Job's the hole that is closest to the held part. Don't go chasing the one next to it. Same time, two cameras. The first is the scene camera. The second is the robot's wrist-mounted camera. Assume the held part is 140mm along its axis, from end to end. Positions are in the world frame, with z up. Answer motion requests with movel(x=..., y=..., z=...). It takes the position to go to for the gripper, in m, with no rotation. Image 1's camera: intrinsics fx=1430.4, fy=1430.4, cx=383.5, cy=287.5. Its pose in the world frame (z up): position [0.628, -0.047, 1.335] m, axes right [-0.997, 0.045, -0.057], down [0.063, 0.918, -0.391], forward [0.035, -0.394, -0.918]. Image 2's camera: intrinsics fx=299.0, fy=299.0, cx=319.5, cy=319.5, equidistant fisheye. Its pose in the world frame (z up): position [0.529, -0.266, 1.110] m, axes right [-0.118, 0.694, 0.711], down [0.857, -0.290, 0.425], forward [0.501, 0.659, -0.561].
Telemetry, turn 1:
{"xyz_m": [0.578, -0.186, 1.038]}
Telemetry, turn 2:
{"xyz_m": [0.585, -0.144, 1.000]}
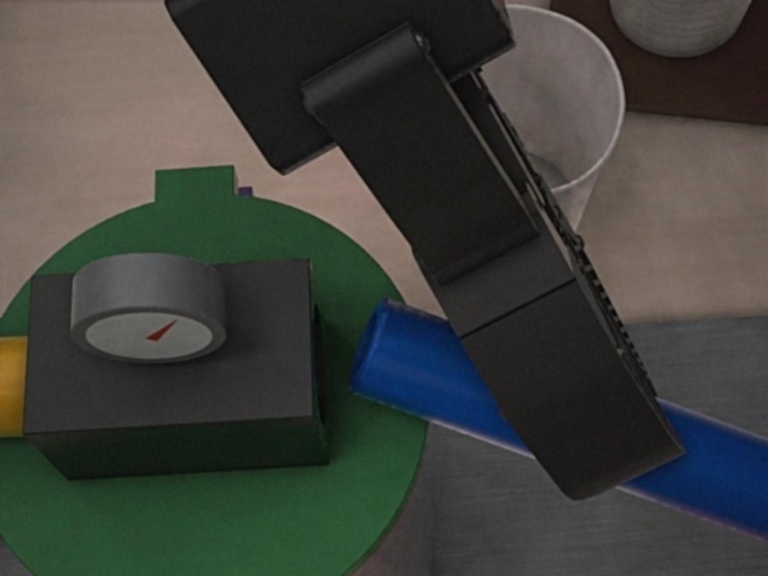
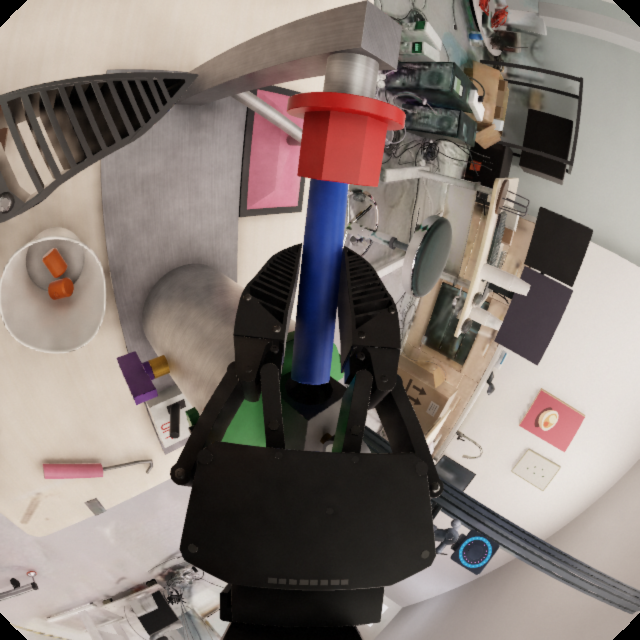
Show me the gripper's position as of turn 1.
[0.578, -0.186, 1.038]
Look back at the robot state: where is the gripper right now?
[0.585, -0.144, 1.000]
